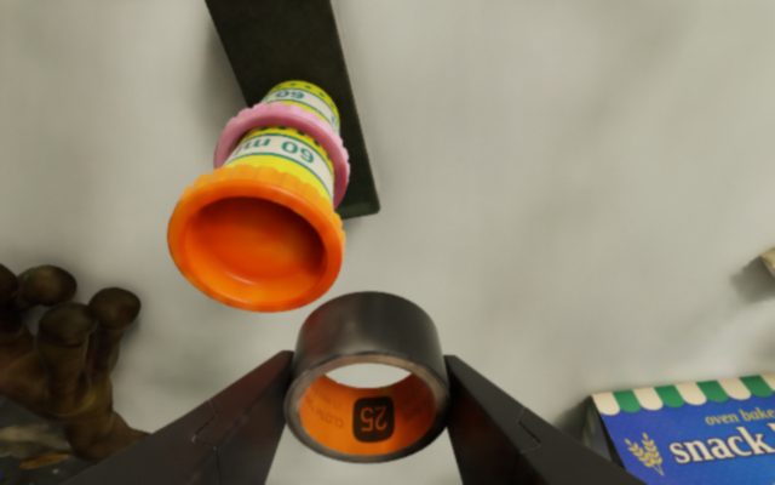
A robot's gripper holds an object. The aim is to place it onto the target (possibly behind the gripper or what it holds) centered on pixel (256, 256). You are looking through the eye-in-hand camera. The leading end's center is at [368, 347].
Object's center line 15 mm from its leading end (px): [367, 383]
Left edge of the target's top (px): [165, 244]
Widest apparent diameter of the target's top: 179 px
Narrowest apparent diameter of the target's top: 127 px
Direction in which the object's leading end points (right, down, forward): [-0.02, -0.49, 0.87]
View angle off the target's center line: 43°
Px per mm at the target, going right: 3.5

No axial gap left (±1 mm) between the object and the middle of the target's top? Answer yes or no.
No
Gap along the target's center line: 8.2 mm
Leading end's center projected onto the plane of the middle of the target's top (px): [368, 328]

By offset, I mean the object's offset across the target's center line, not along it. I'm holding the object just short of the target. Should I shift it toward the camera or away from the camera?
I should shift it toward the camera.

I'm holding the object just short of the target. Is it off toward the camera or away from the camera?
It's off away from the camera.

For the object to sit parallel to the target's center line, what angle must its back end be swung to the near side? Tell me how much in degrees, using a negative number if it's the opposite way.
-9

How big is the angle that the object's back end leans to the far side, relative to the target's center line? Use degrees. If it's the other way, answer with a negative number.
-9
